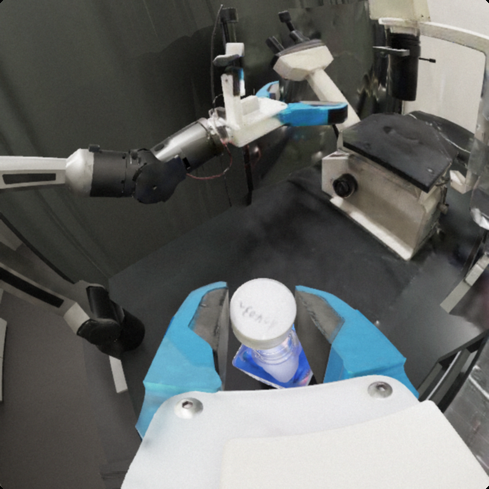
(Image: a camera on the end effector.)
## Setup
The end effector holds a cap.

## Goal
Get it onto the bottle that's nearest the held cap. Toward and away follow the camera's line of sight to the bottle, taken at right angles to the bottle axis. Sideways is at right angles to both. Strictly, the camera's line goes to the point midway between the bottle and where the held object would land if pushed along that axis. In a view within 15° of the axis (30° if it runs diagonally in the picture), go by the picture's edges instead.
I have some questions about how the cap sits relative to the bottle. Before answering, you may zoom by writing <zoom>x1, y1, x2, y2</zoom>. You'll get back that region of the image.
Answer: <zoom>190, 270, 310, 390</zoom>
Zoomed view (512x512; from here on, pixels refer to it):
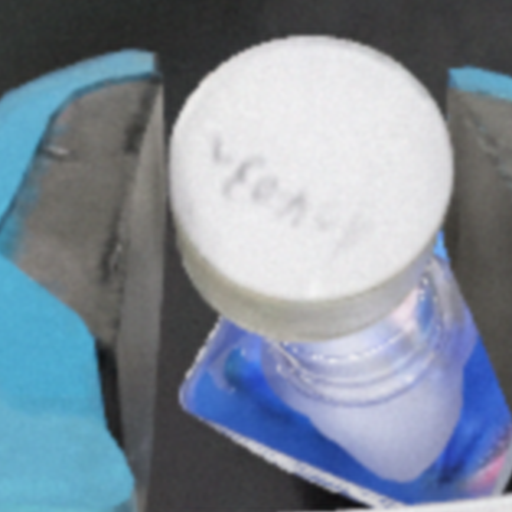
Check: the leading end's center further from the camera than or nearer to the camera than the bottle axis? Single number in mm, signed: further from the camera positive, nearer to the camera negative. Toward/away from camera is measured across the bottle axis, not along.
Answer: 0.0
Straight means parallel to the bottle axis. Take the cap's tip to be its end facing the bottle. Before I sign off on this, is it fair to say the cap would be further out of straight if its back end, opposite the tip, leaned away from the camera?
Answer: No
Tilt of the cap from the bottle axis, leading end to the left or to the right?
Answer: left
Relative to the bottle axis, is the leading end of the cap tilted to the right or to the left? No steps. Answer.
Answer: left
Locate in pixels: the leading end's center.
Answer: (306, 215)
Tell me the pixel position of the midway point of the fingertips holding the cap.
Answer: (306, 131)
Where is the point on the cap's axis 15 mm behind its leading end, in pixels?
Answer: (308, 183)
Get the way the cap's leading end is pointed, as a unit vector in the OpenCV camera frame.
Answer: [0.05, 0.59, 0.81]
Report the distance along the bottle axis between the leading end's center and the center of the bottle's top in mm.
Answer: 33.4 mm
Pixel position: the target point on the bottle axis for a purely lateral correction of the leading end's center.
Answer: (306, 215)
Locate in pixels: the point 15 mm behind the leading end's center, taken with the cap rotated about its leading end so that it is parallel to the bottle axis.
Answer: (288, 178)
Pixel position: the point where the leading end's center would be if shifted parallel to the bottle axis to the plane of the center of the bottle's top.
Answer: (337, 277)
